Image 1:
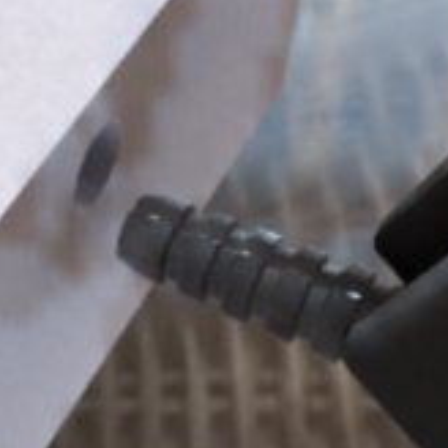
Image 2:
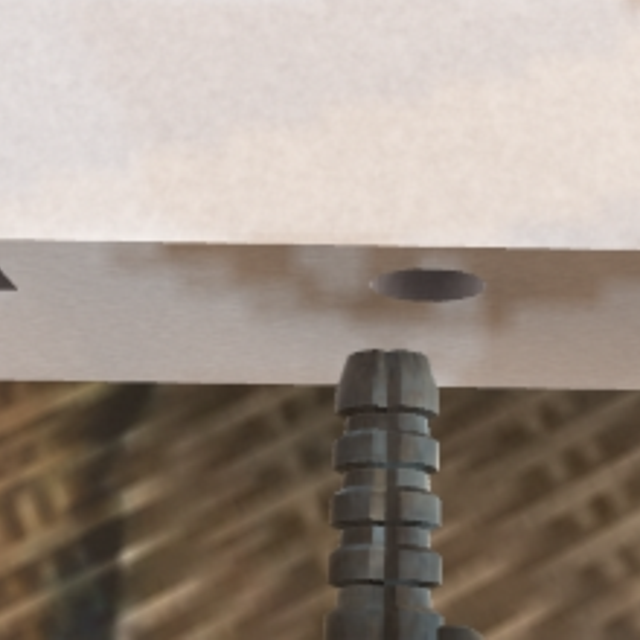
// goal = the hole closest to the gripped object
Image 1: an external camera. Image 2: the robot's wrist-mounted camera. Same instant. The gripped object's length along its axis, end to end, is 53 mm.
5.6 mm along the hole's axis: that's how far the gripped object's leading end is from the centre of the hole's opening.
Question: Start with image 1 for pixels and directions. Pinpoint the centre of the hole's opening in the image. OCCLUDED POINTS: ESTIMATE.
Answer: x=98, y=165
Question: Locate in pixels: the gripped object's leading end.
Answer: x=129, y=226
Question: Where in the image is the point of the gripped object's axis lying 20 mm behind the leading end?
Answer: x=318, y=303
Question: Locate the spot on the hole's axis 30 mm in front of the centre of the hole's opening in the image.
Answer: x=382, y=280
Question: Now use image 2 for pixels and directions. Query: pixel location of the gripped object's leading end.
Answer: x=387, y=355
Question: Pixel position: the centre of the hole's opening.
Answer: x=428, y=285
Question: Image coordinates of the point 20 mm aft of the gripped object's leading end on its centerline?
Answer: x=384, y=597
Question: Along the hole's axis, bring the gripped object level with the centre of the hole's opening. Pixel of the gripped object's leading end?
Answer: x=388, y=294
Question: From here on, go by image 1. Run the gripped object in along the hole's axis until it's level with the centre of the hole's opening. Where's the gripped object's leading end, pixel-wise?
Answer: x=81, y=205
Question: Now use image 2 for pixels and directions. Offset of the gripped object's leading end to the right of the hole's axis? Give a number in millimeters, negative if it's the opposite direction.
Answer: -3
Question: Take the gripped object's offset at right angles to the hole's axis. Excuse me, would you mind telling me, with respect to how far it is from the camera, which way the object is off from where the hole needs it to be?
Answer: Too far from the camera
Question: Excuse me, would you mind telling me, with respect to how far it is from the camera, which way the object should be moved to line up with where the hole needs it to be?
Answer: Nearer the camera
